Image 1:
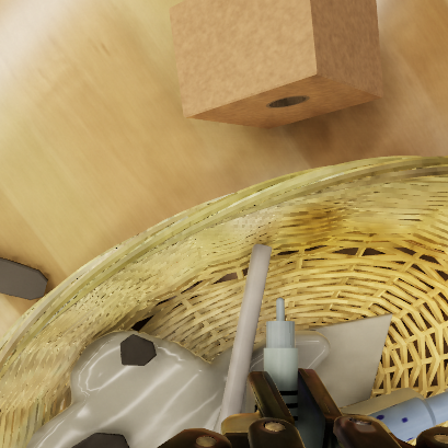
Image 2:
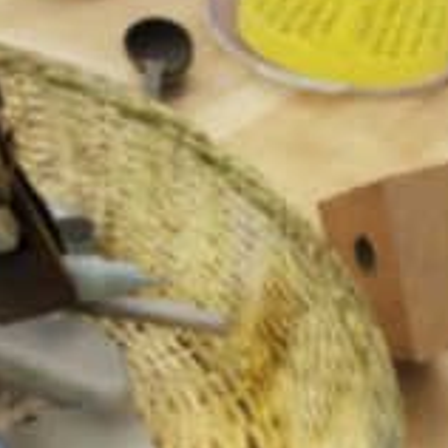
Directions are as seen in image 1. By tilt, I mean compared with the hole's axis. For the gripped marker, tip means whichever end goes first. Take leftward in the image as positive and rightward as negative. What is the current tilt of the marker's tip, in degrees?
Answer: -6°
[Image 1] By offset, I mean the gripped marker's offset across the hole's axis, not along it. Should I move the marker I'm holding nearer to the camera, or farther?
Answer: I should move it farther.
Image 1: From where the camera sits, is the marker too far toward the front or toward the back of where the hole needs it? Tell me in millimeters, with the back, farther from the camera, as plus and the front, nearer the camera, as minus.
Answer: -3.4 mm
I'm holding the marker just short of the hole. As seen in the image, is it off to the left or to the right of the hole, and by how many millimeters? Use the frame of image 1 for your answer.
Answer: To the left, 9.2 mm
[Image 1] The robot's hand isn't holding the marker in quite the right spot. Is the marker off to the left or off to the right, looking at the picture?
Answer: It's off to the left.
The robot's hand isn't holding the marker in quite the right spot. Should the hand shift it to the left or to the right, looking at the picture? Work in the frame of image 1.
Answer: It should shift it to the right.
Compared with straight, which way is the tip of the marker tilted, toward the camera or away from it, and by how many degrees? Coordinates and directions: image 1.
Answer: Away from the camera, 15°
